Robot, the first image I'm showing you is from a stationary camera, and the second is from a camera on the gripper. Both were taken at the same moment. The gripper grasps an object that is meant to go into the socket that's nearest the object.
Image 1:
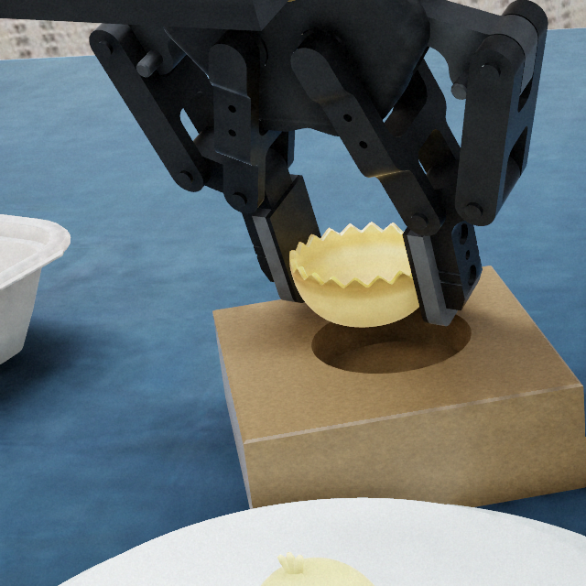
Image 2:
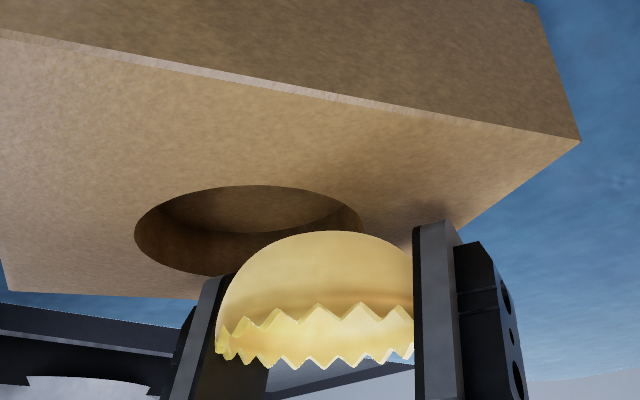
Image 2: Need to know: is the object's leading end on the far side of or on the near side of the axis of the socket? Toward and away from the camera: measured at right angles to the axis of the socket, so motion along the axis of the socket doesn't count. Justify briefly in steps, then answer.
Image 2: leading end at (325, 251), socket at (251, 239)
Image 1: leading end at (368, 311), socket at (390, 337)
Let g be the gap along the axis, d the offset away from image 2's camera, and s the offset to the right in image 2
s ≈ 16.1 mm
In image 2 it looks 2.9 mm out along the axis: 0.92 g + 0.4 d - 0.03 s = 2.9
In image 1 it looks -6.3 mm across the axis (right is positive): 0.87 d - 0.49 s = -6.3
Solving: g = 2.9 mm, d = 1.8 mm
Answer: far side
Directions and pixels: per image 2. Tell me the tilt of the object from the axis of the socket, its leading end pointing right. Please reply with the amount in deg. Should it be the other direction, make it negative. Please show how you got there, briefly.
Leading end at (325, 251)
20 mm back along its center line: (330, 342)
If it were straight, that would be at (333, 341)
The difference has a component of 2.7 px left
At about 4.86 px/mm, that's 2.7 / 4.86 = 0.6 mm
Its rear end leans asin(0.6 / 20) = 2° that way, so its leading end points right
Answer: 2
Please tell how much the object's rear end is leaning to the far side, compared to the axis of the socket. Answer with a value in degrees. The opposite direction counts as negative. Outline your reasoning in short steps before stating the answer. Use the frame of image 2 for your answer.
Leading end at (325, 251)
20 mm back along its center line: (330, 342)
If it were straight, that would be at (333, 341)
The difference has a component of 0.3 px to the far side
At about 1.18 px/mm, that's 0.3 / 1.18 = 0.3 mm
Its rear end leans asin(0.3 / 20) = 1° that way, so its leading end points to the near side
Answer: 1
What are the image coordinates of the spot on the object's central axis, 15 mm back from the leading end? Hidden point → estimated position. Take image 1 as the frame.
(365, 268)
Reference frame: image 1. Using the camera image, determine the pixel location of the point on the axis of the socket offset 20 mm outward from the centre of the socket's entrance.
(385, 277)
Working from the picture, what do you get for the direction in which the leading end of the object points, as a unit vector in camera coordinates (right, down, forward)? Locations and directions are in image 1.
[0.09, 0.91, 0.40]
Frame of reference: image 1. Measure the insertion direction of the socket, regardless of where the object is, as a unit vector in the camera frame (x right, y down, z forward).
[0.11, 0.92, 0.38]
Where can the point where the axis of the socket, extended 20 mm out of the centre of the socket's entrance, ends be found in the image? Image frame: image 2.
(253, 330)
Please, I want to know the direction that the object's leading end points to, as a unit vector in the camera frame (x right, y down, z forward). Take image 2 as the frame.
[-0.04, -0.89, 0.45]
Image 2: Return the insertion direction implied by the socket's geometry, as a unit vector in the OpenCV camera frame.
[-0.07, -0.89, 0.46]
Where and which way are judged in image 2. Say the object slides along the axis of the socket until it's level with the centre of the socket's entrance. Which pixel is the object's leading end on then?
(324, 239)
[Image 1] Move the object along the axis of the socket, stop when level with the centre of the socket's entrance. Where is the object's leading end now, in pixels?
(369, 319)
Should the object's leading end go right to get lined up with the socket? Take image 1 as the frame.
yes
